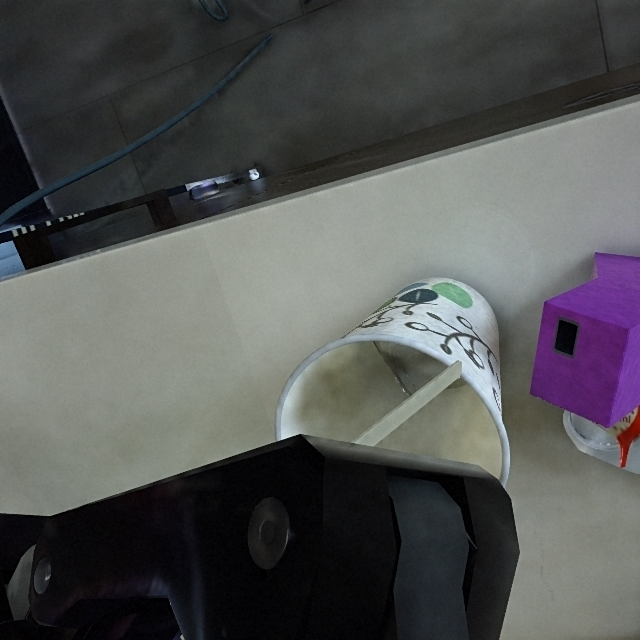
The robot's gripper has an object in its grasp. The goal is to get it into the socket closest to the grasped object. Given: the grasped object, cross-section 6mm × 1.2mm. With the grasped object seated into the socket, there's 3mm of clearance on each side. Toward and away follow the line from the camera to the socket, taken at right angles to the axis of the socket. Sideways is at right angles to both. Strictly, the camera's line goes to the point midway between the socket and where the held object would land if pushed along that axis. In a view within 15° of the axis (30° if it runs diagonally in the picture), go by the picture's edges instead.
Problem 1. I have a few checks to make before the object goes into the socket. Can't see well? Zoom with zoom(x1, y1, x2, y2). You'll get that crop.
zoom(340, 190, 600, 450)
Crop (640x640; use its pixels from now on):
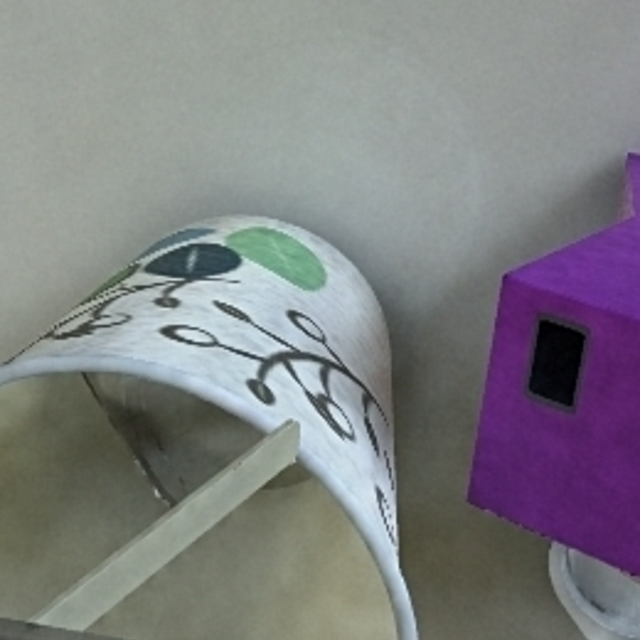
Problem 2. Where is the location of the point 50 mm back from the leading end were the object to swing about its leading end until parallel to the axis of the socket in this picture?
(22, 569)
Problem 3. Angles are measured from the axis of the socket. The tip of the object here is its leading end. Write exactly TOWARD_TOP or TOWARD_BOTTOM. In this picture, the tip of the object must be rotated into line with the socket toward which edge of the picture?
TOWARD_BOTTOM
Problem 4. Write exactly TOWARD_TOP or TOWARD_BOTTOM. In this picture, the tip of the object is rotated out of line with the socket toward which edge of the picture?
TOWARD_TOP
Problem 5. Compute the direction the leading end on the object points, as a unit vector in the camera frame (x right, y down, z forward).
[0.63, -0.32, 0.71]
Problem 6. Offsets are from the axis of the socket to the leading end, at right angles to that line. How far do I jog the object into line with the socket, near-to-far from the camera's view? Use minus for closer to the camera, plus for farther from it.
-6.6 mm
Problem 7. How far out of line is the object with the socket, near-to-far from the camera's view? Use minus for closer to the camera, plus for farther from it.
+6.6 mm
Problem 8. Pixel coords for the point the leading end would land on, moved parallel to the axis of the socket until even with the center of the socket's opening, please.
(497, 337)
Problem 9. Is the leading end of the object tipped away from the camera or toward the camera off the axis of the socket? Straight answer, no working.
Away
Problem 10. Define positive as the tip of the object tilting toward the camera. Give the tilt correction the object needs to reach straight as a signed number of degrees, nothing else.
7
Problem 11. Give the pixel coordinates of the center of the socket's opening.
(556, 363)
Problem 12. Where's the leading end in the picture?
(296, 435)
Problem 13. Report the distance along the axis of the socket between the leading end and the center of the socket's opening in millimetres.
48.9 mm
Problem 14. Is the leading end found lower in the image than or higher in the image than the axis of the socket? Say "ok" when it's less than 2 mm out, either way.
Higher
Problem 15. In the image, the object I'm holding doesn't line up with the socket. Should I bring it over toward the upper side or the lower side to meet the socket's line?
lower
